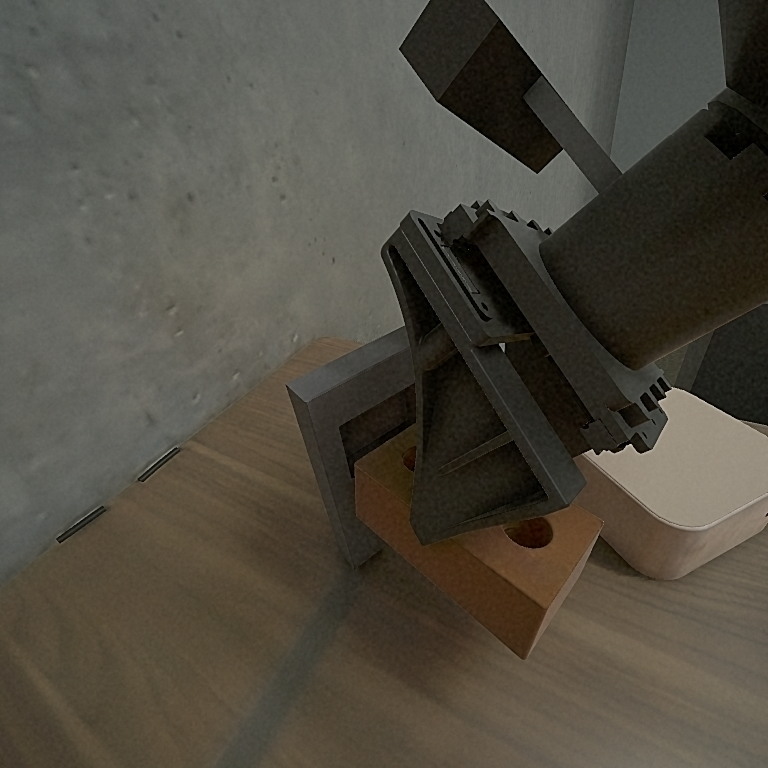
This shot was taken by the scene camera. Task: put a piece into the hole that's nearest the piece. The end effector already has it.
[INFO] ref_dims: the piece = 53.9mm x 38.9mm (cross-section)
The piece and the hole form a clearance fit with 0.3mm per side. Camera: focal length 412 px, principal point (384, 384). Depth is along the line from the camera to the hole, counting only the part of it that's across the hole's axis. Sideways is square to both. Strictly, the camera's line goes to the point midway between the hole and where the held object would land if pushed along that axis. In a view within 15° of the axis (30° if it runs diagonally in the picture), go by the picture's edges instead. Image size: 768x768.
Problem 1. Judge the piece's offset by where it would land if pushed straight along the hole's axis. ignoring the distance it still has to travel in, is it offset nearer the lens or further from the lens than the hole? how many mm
further from the lens, 10.5 mm
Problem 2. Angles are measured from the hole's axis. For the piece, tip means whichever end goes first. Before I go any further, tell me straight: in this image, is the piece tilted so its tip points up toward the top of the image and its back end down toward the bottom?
No
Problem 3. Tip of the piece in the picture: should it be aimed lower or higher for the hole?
higher
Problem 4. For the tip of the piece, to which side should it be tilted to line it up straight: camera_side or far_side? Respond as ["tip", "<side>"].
["tip", "far_side"]
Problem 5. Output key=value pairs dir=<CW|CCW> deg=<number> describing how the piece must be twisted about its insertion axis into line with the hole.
dir=CCW deg=8.3
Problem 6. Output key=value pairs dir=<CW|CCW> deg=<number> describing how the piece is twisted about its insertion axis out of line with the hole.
dir=CW deg=8.3
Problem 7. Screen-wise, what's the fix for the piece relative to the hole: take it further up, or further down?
Take it further up on the screen.
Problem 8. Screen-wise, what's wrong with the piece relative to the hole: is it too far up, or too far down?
It's too far down on the screen.
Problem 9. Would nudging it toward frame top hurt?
No
